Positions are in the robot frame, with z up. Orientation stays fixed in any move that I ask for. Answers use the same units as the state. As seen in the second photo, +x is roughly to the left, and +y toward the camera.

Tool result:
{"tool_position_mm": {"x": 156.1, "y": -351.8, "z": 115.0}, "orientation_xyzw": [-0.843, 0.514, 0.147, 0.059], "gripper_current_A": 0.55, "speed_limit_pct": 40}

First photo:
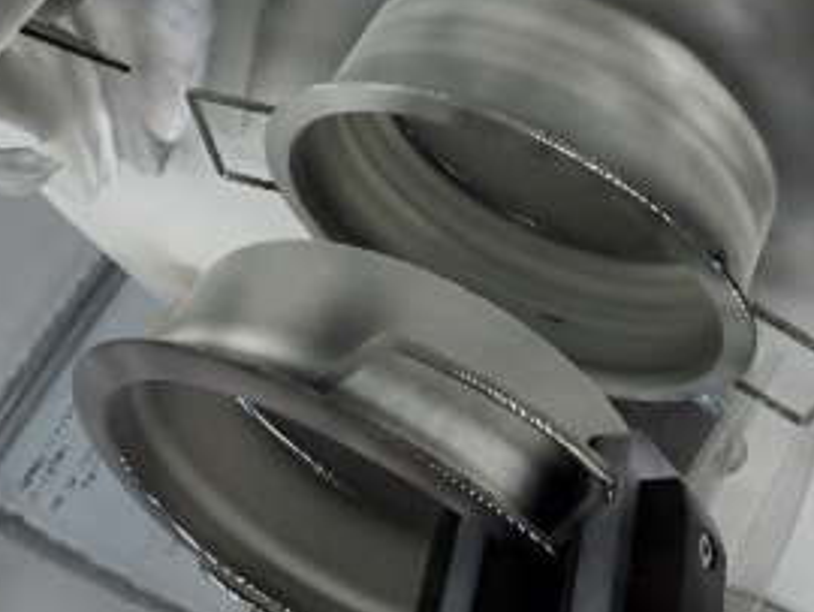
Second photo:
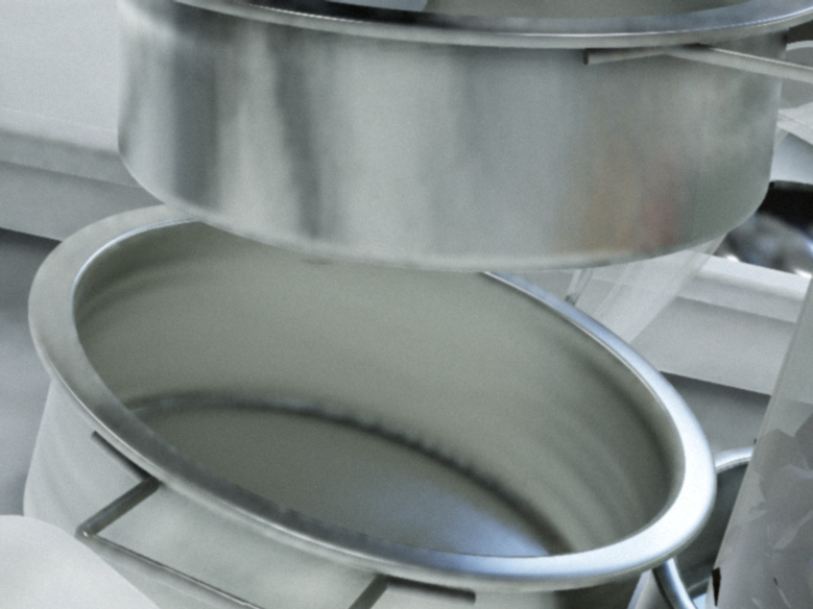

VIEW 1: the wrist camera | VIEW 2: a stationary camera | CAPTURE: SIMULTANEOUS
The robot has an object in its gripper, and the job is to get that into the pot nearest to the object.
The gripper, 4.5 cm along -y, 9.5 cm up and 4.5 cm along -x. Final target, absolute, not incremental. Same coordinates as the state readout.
{"x": 111.1, "y": -396.8, "z": 210.0}
